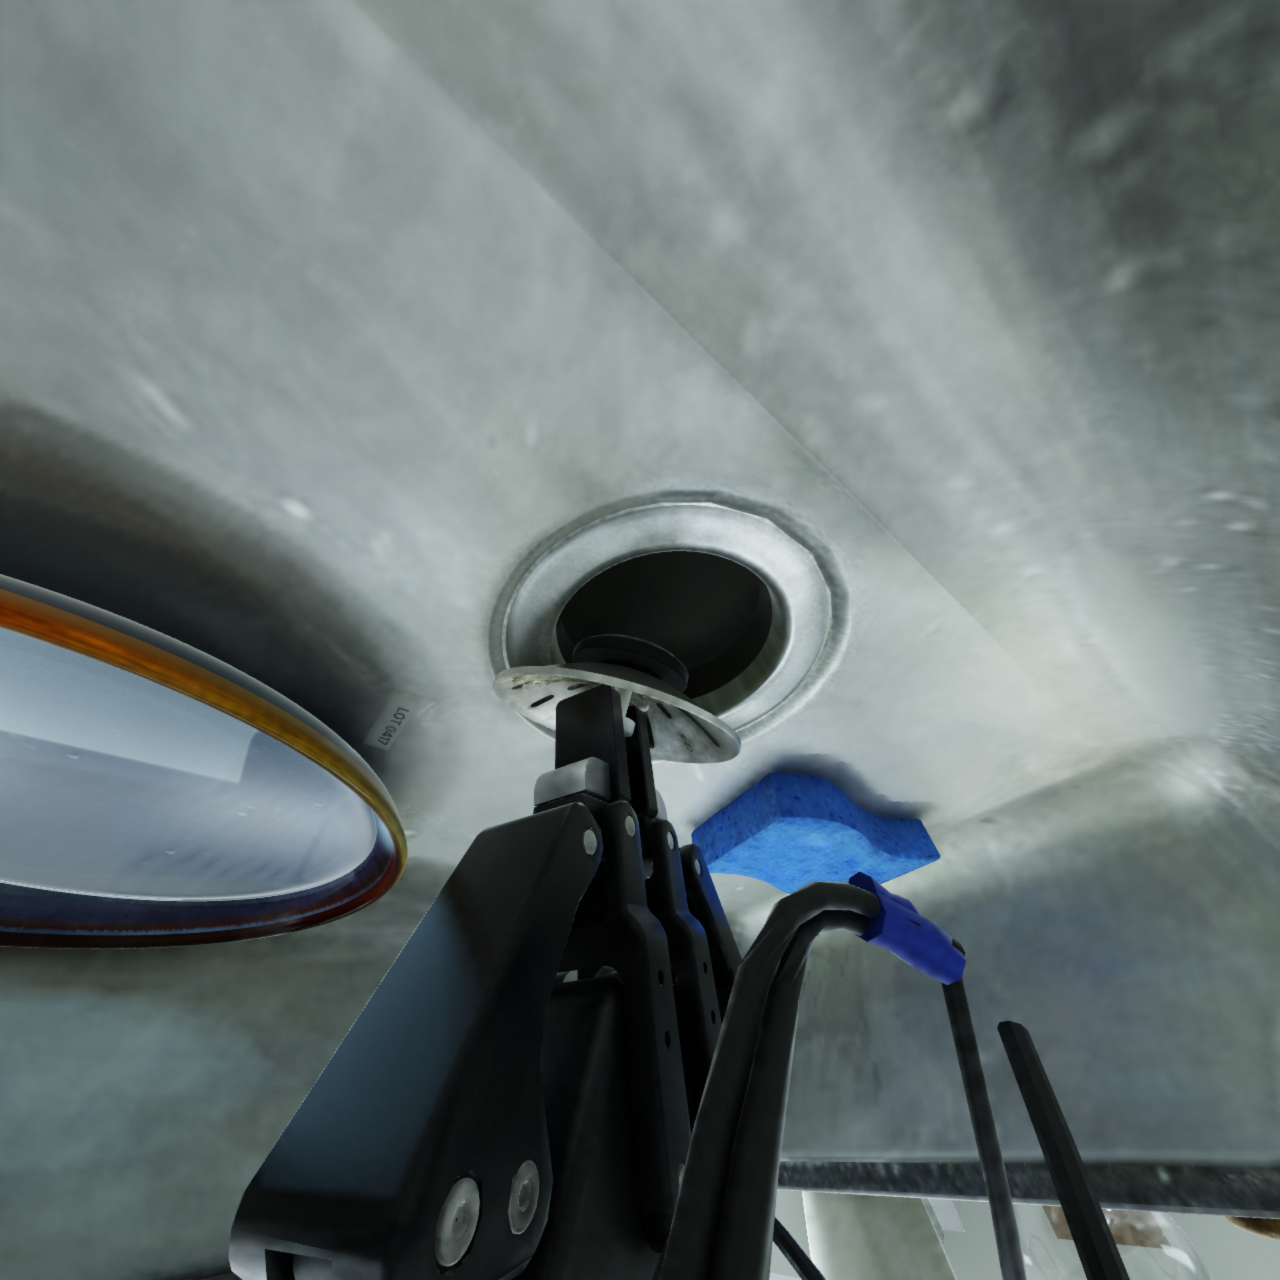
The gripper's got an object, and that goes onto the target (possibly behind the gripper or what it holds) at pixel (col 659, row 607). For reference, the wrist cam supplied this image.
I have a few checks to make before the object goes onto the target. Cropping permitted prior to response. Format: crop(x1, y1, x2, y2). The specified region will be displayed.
crop(450, 440, 860, 850)
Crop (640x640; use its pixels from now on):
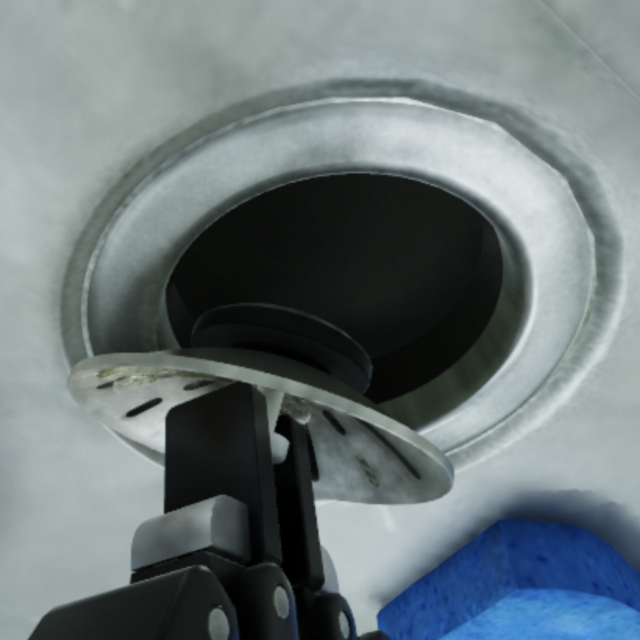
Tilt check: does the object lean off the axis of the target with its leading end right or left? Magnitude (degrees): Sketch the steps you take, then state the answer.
Leading end at (286, 339)
10 mm back along its center line: (275, 378)
If it were straight, that would be at (288, 370)
The difference has a component of 15.2 px left
At about 4.46 px/mm, that's 15.2 / 4.46 = 3.4 mm
Its tail end leans asin(3.4 / 10) = 20° that way, so its leading end points right
Answer: 20° right
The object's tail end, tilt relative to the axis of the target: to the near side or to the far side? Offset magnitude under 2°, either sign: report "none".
Far side
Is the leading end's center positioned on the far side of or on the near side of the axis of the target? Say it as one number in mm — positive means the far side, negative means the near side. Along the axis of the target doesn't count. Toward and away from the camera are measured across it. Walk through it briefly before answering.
Leading end at (286, 339), target at (327, 260)
Gap along the axis ≈ 30.4 mm
Pushed straight on, it lands at (279, 260)
Its miss has a component of 6.4 px to the near side
Scale that way ≈ 2.96 px/mm
Offset = 6.4 / 2.96 = 2.2 mm
Answer: -2.2
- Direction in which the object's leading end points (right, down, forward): [0.24, -0.87, 0.43]
